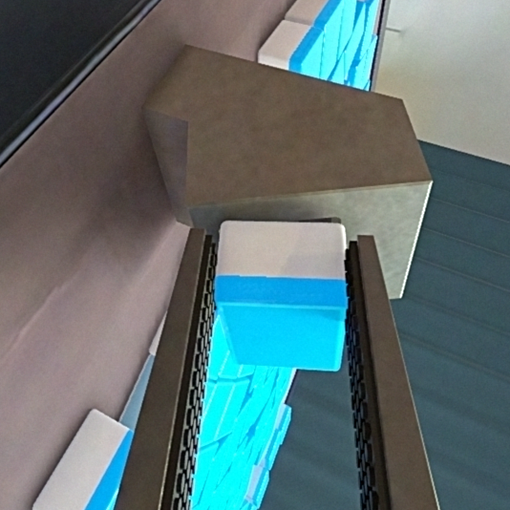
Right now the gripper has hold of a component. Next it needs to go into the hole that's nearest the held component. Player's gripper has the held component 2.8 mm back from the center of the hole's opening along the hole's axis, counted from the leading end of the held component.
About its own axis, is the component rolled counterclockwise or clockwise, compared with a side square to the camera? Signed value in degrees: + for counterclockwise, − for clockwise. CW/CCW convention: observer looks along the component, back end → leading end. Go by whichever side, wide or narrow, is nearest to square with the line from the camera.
2
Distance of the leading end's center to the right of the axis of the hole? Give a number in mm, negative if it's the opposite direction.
0
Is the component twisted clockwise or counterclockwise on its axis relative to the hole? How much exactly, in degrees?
1° clockwise
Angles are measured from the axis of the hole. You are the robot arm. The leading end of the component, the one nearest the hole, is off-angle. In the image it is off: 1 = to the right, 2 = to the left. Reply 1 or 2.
1
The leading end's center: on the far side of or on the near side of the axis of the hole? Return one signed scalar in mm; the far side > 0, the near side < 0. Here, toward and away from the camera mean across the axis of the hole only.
-6
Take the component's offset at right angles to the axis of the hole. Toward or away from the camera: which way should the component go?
Away from the camera
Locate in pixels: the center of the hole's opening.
(283, 262)
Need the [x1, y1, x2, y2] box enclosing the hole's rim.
[217, 216, 341, 300]
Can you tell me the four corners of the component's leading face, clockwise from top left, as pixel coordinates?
(220, 219), (344, 221), (337, 298), (236, 294)
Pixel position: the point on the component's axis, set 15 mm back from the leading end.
(283, 307)
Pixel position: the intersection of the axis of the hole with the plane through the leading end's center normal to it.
(284, 270)
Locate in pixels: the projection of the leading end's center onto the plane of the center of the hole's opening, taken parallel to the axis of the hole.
(283, 254)
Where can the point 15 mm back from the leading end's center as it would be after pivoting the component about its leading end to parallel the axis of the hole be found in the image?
(289, 307)
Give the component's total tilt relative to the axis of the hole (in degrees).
7
